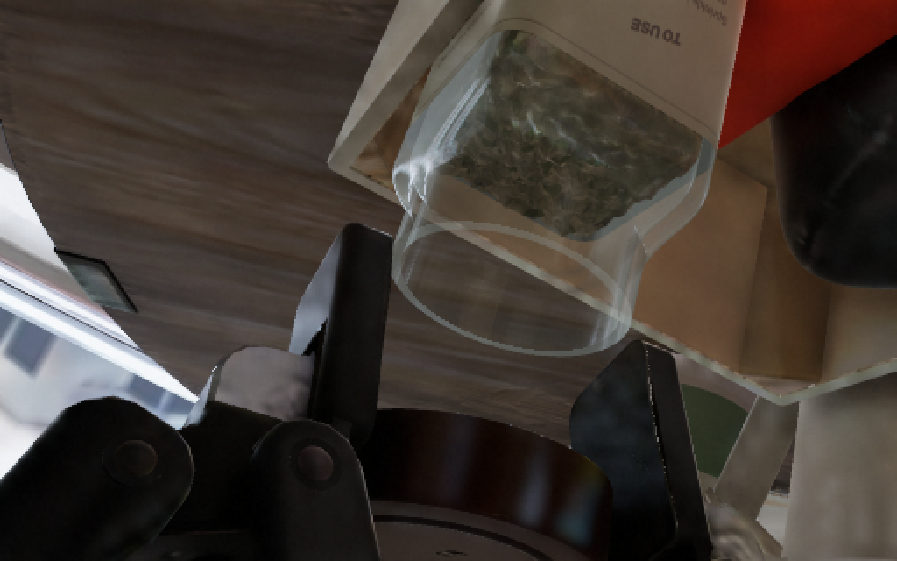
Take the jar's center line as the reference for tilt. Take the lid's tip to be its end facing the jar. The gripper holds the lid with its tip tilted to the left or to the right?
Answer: The tip is tilted to the left.
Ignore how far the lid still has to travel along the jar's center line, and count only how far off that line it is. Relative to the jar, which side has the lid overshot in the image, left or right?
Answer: Right
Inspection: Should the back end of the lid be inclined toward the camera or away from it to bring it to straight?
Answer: The back end should be inclined 2° away from the camera.
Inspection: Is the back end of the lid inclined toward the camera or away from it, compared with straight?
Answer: The back end is inclined 2° toward the camera.
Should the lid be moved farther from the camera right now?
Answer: No
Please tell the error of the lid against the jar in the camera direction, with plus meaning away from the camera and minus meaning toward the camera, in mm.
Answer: +5.8 mm
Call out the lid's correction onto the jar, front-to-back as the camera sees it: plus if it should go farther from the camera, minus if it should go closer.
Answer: -5.8 mm
